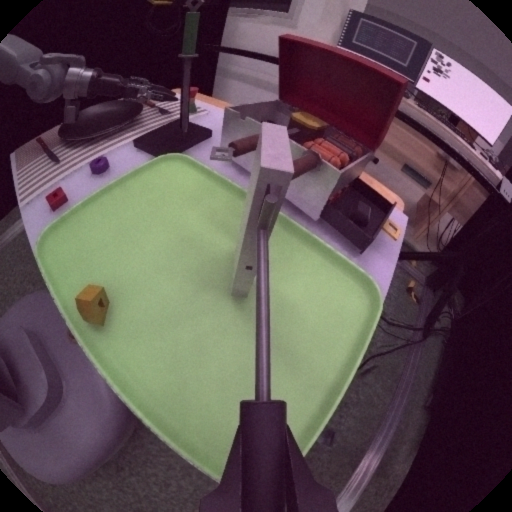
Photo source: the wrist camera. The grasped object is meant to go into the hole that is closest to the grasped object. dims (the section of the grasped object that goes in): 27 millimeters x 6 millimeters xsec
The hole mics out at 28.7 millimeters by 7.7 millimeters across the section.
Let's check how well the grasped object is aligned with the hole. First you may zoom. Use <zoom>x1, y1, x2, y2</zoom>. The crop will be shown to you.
<zoom>140, 140, 450, 450</zoom>
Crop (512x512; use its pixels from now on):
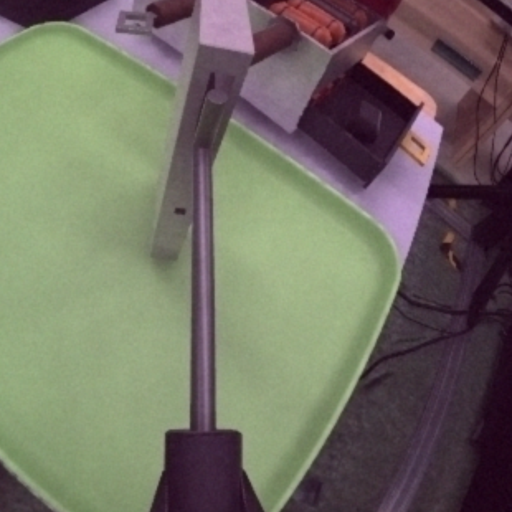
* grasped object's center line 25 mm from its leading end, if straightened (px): (207, 182)
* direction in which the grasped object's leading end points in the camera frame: [0.01, -0.85, 0.53]
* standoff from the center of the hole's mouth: 6 mm
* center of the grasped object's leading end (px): (208, 119)
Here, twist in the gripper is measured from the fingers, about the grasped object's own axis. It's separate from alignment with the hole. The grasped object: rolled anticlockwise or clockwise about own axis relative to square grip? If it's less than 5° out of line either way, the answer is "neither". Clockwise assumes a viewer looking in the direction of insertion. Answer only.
clockwise
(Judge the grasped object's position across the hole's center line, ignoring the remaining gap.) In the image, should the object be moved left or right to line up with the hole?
Right
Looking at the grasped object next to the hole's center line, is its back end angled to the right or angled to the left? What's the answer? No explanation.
right
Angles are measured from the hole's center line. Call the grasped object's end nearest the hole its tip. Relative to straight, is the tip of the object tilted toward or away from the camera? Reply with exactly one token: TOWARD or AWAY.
TOWARD
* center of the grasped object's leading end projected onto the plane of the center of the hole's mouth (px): (208, 107)
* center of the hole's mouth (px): (212, 107)
